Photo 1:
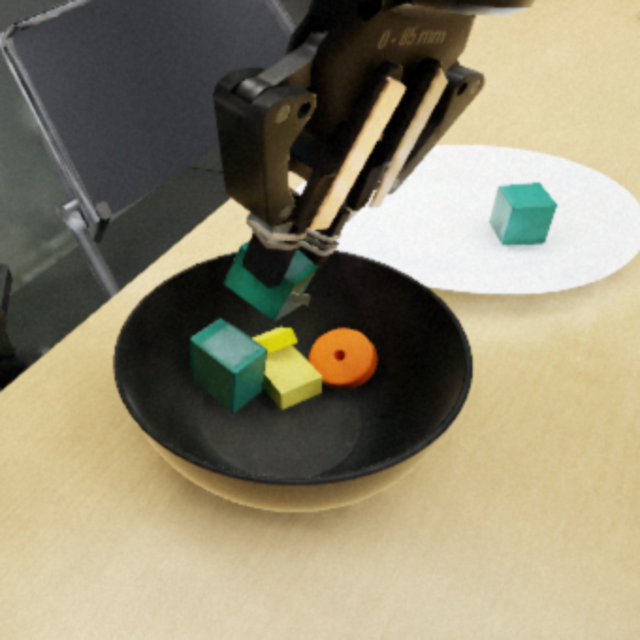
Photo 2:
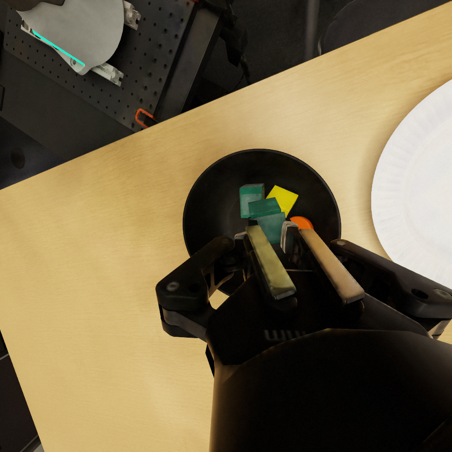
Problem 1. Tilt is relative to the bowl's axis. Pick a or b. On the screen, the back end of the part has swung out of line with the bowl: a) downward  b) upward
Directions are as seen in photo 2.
a
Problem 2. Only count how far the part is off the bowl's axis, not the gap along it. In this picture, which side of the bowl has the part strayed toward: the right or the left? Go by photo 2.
It has strayed toward the right.
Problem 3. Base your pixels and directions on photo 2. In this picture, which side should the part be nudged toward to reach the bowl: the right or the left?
It should be nudged toward the left.
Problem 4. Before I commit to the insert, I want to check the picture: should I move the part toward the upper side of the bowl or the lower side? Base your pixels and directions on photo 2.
Move it toward the lower side in the picture.
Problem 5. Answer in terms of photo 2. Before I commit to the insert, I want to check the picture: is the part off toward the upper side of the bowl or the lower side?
It's off toward the upper side in the picture.
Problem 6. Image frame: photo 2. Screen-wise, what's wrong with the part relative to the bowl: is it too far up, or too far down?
It's too far up on the screen.
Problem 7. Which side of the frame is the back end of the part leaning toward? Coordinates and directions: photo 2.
Right
